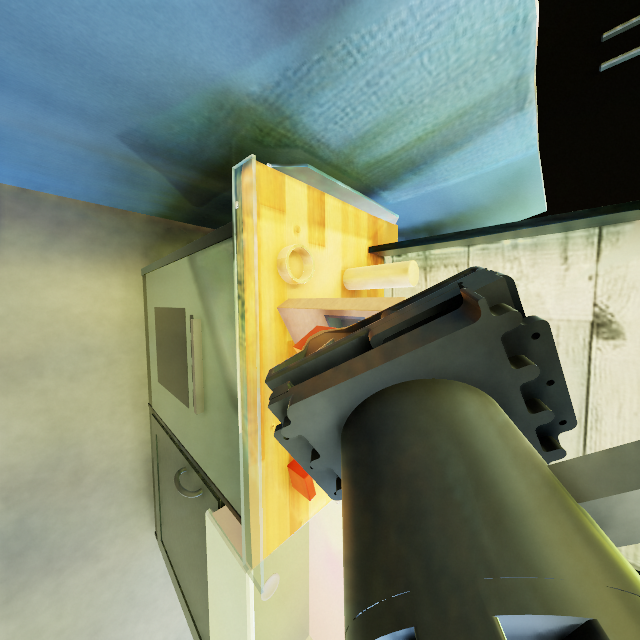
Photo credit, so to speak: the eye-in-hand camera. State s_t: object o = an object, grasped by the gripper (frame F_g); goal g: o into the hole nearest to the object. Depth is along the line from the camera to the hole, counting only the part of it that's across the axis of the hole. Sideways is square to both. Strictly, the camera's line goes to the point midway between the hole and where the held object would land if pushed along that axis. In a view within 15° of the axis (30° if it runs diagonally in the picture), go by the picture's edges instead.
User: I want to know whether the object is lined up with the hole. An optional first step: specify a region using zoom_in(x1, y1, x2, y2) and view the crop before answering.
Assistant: zoom_in(300, 280, 400, 380)
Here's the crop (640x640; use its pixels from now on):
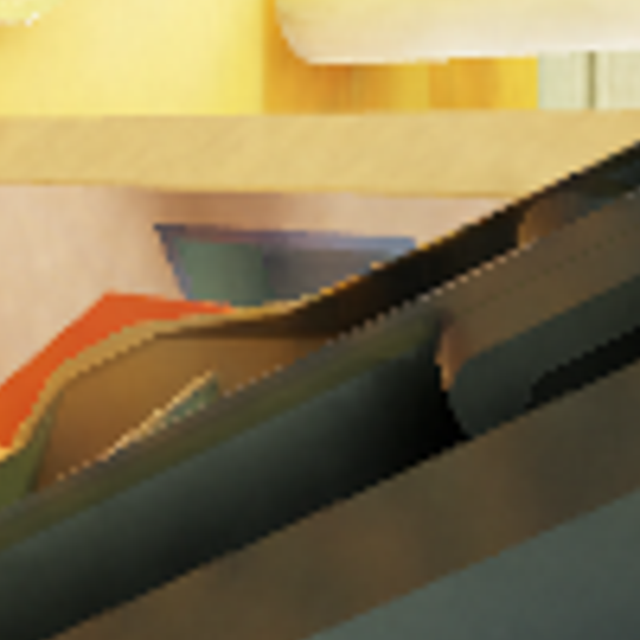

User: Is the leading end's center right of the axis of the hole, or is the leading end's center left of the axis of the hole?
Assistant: Left

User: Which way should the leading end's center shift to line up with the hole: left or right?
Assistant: Right

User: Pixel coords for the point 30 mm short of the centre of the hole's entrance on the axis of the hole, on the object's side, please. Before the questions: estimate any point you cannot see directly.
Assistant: (185, 504)

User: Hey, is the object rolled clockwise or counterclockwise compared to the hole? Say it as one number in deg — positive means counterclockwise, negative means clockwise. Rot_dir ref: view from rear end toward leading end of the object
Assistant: 11

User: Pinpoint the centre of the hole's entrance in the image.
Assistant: (320, 354)

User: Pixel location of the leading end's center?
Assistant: (226, 383)

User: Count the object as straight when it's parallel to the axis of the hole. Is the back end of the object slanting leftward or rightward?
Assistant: It slants leftward.

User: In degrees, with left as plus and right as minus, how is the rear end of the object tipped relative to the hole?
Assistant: +4°

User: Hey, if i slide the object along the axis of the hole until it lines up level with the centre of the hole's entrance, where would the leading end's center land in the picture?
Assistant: (276, 331)

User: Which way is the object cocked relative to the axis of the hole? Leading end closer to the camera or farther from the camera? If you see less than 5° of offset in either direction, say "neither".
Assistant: Closer

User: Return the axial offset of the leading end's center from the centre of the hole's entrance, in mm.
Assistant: 11.5

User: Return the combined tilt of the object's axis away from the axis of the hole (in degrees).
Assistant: 16
